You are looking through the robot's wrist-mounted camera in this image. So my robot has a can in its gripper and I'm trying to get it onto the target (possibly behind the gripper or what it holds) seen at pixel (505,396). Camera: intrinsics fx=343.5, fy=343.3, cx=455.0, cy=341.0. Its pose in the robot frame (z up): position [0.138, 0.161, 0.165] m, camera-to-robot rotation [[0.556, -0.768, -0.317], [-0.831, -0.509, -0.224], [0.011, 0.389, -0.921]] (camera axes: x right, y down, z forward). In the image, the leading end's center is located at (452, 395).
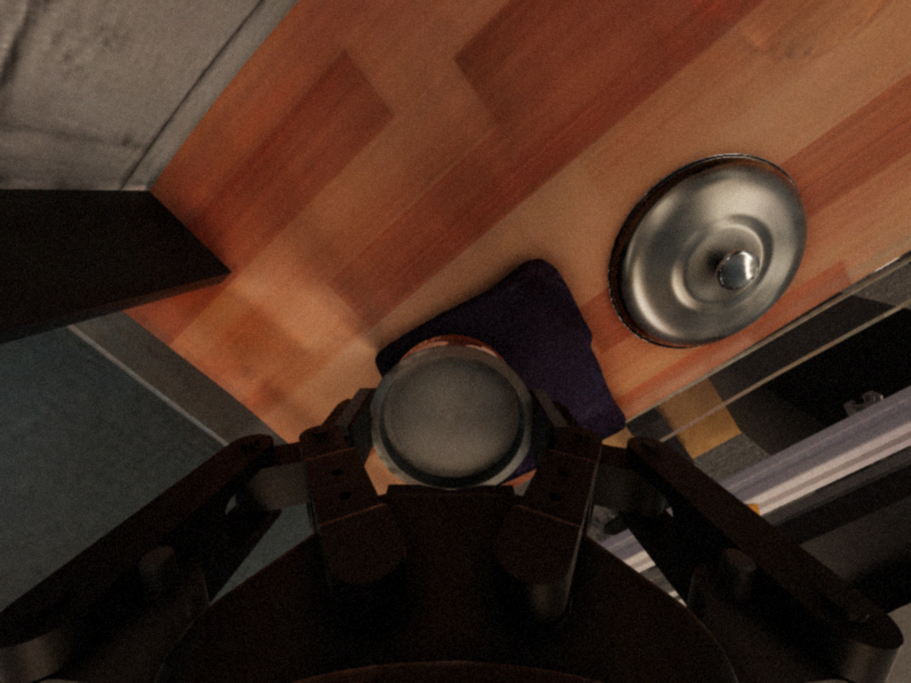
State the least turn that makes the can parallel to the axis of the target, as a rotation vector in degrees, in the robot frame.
[5, -7, 0]

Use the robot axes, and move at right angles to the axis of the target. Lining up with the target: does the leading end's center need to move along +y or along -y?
-y

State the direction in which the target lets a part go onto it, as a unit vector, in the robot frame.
[0.00, 0.00, -1.00]

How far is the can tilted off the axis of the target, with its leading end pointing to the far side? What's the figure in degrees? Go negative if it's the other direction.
8

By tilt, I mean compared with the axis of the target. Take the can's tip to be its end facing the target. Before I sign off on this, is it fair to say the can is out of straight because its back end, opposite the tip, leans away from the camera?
No

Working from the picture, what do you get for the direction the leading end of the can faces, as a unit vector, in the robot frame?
[-0.11, -0.09, -0.99]

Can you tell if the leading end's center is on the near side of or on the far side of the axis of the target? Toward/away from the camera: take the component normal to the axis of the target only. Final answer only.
near side

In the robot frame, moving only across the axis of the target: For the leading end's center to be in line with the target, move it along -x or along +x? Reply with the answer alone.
+x

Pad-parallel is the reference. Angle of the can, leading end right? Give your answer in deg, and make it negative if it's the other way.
1

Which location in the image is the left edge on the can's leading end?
(391, 403)

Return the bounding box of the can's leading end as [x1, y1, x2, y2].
[390, 334, 514, 450]

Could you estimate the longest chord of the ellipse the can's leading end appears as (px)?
125

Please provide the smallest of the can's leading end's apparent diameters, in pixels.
115

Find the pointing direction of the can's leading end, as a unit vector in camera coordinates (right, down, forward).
[0.00, -0.25, 0.97]

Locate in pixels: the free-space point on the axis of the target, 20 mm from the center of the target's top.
(511, 419)

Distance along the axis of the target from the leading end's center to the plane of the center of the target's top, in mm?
8 mm

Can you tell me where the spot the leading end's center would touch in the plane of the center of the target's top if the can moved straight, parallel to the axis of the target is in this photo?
(452, 386)
